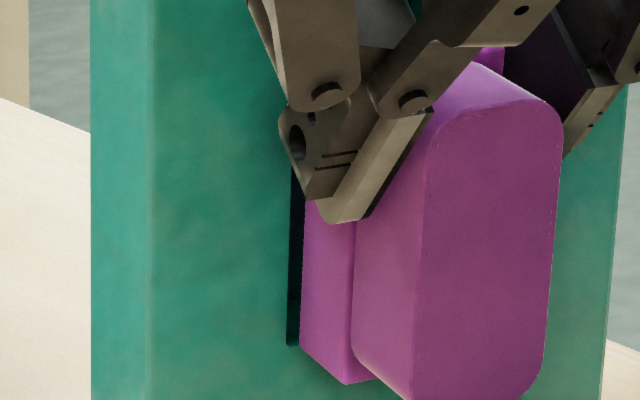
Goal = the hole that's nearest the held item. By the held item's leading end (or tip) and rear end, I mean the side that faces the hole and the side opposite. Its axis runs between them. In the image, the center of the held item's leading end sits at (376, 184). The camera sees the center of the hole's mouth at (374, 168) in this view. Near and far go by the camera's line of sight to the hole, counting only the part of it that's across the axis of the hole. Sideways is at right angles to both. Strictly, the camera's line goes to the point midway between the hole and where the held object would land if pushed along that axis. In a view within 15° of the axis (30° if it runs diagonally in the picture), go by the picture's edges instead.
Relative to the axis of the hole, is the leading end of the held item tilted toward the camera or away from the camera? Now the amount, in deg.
toward, 1°
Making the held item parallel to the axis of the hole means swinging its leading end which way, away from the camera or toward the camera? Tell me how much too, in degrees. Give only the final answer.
away, 1°
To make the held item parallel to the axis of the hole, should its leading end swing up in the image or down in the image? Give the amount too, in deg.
down, 1°
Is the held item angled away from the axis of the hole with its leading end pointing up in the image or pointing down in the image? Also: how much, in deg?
up, 1°
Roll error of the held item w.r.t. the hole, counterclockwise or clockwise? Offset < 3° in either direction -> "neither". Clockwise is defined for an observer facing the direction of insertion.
neither
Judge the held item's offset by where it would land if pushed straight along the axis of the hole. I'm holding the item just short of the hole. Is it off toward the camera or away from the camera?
It's off away from the camera.
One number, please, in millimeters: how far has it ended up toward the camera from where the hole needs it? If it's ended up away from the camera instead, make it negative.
-1.7 mm
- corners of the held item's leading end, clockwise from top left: (312, 34), (456, 16), (434, 321), (298, 348)
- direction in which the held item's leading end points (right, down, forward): [-0.48, -0.36, 0.80]
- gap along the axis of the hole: 1.0 mm
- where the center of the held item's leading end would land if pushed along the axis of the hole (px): (373, 182)
